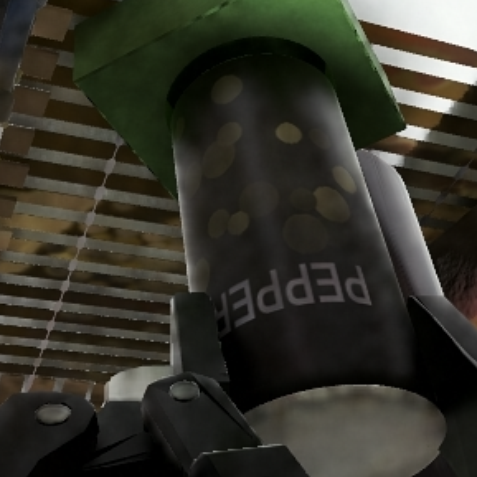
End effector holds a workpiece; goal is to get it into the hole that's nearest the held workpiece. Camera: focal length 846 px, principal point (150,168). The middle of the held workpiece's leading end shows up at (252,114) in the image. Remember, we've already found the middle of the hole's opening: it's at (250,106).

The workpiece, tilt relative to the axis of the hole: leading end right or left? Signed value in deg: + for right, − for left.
-1

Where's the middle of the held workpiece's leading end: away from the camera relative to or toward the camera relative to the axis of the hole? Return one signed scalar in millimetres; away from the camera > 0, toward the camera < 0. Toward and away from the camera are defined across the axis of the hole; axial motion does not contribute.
+2.0

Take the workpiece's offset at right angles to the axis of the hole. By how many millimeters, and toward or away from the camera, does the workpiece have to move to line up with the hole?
2.0 mm toward the camera.

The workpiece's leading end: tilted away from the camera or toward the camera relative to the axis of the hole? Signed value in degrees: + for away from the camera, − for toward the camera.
-1
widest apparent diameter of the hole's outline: 173 px
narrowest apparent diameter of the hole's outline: 127 px
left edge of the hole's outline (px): (166,124)
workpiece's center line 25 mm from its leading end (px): (269,186)
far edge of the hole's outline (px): (262,165)
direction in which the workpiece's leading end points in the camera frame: [-0.07, -0.71, 0.71]
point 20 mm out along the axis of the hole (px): (261,162)
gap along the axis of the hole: 0.9 mm
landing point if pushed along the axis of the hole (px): (252,112)
